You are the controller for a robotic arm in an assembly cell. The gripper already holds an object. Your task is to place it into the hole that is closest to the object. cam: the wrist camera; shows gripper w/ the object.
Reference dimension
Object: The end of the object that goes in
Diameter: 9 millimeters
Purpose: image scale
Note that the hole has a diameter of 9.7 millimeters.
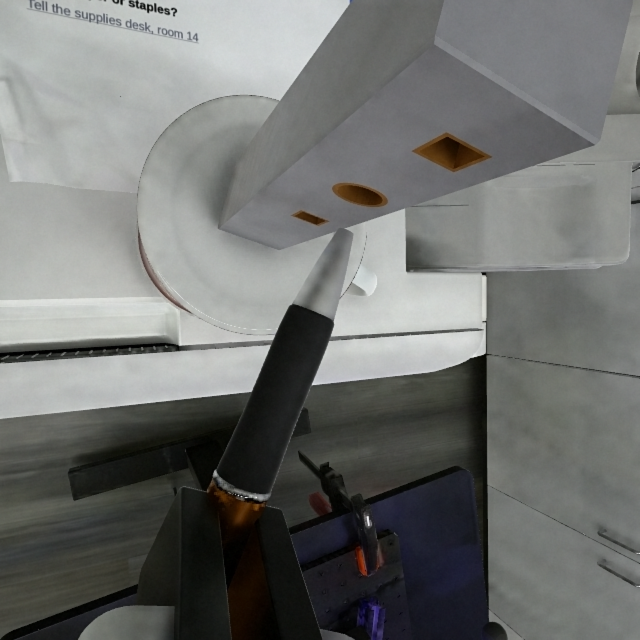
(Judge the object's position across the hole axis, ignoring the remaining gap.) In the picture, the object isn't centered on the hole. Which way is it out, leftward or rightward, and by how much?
Leftward, 0.8 mm
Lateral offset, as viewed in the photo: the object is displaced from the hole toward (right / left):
Left
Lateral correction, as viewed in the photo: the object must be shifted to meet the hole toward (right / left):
Right
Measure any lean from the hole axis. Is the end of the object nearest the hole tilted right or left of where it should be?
right
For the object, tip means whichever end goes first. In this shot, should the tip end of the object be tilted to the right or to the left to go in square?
It should be tilted to the left.
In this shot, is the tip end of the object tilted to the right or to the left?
It's tilted to the right.
